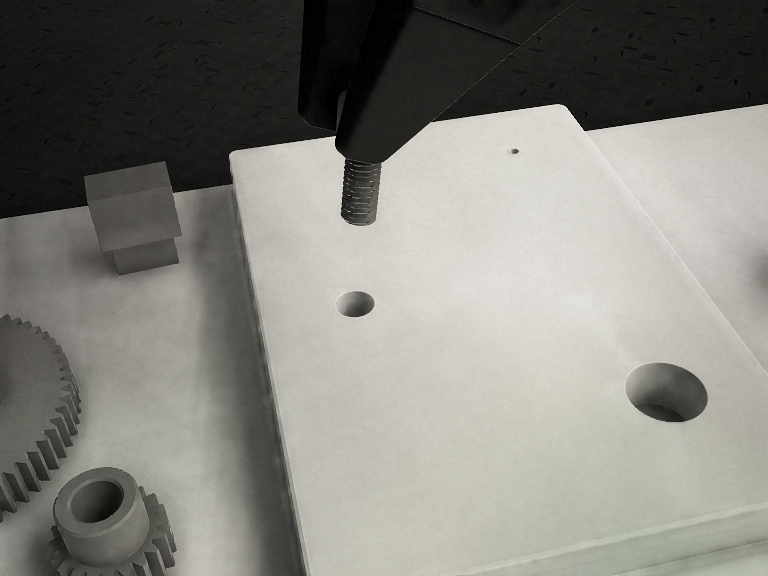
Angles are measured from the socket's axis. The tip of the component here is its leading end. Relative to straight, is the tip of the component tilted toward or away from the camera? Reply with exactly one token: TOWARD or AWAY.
TOWARD
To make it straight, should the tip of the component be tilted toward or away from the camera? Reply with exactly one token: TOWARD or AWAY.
AWAY
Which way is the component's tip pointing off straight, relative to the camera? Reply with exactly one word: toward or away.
toward
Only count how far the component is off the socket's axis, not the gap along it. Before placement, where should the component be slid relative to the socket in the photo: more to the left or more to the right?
It should be slid more to the left.
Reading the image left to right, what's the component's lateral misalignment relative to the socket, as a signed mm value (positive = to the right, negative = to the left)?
+2.0 mm
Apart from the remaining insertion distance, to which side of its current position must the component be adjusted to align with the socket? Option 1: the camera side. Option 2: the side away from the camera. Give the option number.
1
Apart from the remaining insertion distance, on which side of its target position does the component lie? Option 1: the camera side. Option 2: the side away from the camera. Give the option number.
2
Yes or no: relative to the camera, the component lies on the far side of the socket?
Yes
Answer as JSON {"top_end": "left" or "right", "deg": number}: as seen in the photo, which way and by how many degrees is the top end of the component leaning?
{"top_end": "right", "deg": 7}
